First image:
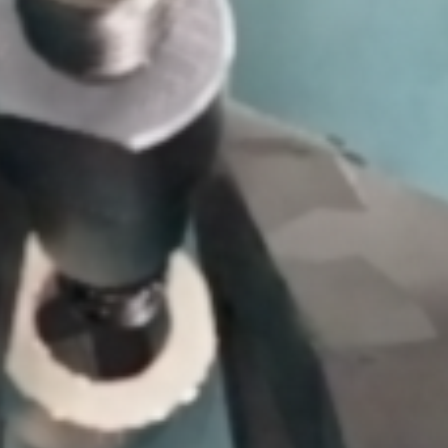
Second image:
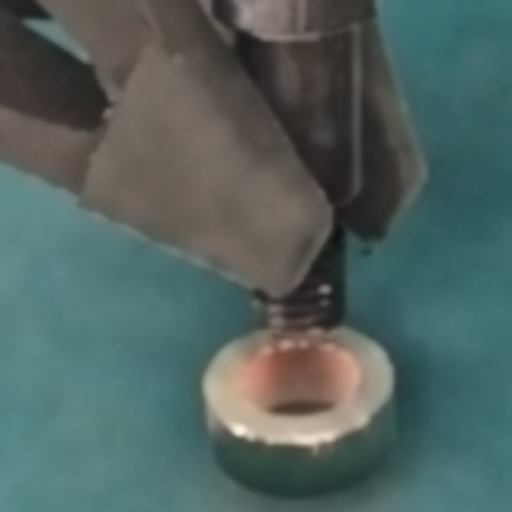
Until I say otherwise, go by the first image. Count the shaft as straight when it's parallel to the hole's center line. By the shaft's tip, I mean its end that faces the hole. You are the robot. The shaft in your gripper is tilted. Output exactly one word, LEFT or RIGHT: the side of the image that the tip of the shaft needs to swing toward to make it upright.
LEFT

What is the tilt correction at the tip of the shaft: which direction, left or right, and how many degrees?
Left, 9.3°

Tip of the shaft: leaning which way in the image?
Right

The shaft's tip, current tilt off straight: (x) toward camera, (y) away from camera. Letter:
y
